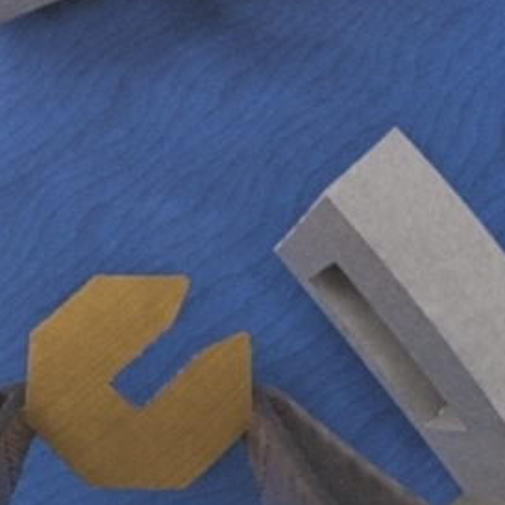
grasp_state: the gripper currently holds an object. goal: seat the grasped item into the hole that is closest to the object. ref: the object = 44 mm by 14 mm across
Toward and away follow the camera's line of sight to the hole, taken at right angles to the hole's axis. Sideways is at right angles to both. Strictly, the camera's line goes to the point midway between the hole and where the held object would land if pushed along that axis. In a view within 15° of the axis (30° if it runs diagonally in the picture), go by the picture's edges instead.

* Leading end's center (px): [213, 310]
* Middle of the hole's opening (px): [388, 355]
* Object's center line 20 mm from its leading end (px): [146, 375]
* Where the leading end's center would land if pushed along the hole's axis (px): [277, 260]
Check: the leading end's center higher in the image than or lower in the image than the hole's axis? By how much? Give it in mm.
32 mm higher
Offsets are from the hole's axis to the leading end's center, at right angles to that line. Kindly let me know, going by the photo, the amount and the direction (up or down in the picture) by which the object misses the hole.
Up, 32 mm
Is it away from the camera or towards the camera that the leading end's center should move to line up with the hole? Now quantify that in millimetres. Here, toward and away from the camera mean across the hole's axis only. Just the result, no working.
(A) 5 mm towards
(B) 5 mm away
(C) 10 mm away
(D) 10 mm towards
D
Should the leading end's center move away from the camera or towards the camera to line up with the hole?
Towards
